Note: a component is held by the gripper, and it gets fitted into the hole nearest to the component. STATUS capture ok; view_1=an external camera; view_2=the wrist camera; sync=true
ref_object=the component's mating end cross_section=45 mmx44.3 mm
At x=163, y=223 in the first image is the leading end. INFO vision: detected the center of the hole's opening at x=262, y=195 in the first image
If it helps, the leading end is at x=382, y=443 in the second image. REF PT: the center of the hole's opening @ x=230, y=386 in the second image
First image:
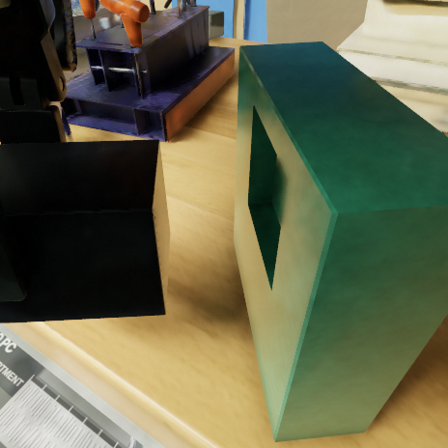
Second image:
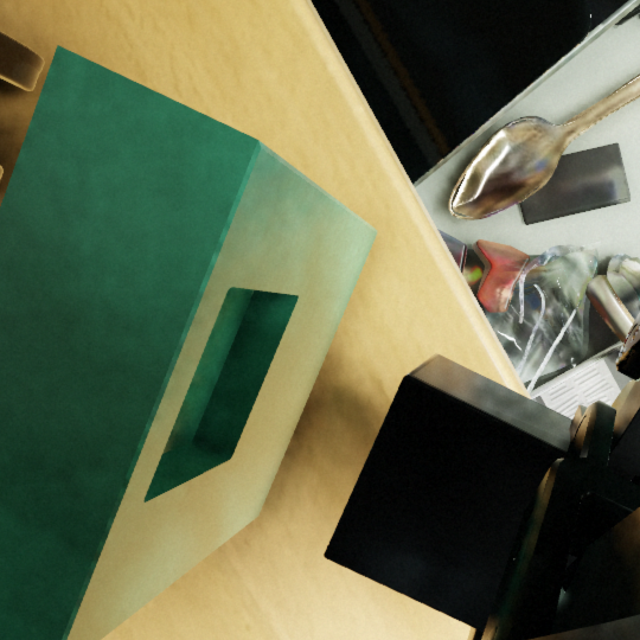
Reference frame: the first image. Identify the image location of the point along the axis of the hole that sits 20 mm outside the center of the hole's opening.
x=203, y=199
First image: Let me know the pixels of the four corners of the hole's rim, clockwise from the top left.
x=253, y=104, x=288, y=178, x=271, y=291, x=247, y=204
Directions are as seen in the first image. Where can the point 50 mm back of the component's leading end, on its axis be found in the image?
x=20, y=231
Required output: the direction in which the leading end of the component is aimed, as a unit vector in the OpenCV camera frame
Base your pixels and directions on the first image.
[1.00, -0.06, 0.03]
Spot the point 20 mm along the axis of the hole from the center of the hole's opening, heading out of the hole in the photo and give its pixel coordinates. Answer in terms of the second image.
x=316, y=423
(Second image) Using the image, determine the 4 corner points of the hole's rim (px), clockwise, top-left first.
x=229, y=285, x=299, y=295, x=232, y=459, x=142, y=503
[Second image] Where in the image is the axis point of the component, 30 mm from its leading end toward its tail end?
x=496, y=496
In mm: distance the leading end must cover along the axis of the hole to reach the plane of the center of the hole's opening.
34 mm
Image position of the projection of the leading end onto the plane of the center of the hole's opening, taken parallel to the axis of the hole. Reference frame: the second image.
x=245, y=383
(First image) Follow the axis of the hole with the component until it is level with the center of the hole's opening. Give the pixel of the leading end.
x=260, y=215
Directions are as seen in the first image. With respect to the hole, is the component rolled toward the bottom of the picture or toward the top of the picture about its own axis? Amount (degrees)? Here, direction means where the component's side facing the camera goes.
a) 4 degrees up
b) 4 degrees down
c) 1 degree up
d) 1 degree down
a
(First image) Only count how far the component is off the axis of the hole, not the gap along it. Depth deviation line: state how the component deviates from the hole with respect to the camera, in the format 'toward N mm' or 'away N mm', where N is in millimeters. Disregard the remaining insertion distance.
away 6 mm
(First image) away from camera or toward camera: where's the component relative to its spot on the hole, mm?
away from camera, 6 mm
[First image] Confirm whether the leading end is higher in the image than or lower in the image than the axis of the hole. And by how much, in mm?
Lower, 7 mm
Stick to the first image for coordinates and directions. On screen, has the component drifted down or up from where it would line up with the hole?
Down
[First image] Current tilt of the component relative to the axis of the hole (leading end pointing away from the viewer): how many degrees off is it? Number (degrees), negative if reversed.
-1
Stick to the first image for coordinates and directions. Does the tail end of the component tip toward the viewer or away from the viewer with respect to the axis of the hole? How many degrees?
Away, 1 degree
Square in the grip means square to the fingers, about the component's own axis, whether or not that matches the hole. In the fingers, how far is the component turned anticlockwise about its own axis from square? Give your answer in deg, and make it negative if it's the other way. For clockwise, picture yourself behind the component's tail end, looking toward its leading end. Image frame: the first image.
-1
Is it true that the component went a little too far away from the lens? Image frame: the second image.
Yes
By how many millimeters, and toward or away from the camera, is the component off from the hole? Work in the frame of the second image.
9 mm away from the camera.
